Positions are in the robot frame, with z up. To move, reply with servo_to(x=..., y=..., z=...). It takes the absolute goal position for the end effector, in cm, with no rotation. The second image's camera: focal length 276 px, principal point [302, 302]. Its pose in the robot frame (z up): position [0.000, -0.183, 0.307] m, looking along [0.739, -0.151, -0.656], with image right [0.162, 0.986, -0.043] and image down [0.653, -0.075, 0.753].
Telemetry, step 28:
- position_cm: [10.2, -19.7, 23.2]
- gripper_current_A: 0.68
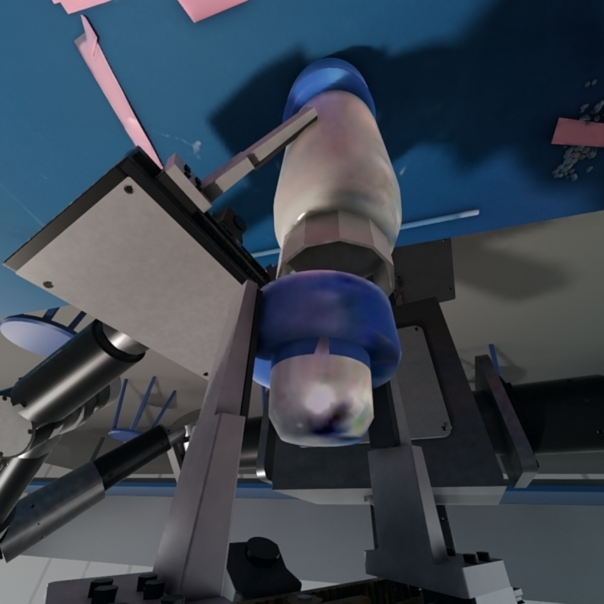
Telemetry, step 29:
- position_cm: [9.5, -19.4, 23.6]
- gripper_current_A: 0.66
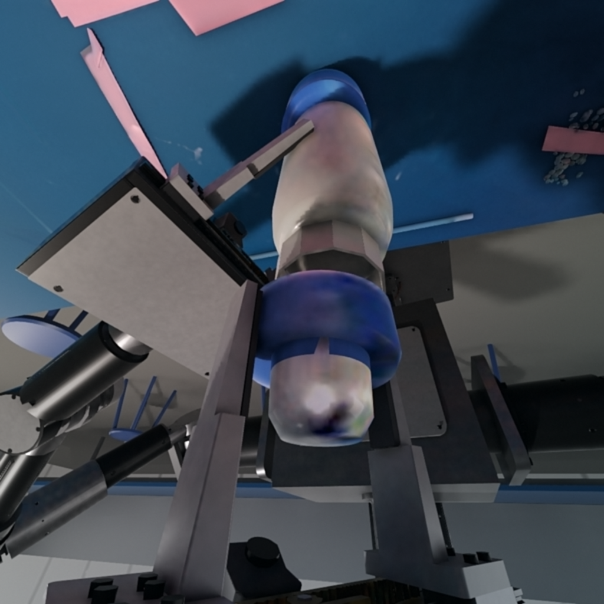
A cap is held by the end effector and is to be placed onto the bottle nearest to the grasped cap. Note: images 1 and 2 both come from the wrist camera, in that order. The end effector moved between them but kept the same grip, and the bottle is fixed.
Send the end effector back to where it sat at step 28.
servo_to(x=10.2, y=-19.7, z=23.2)
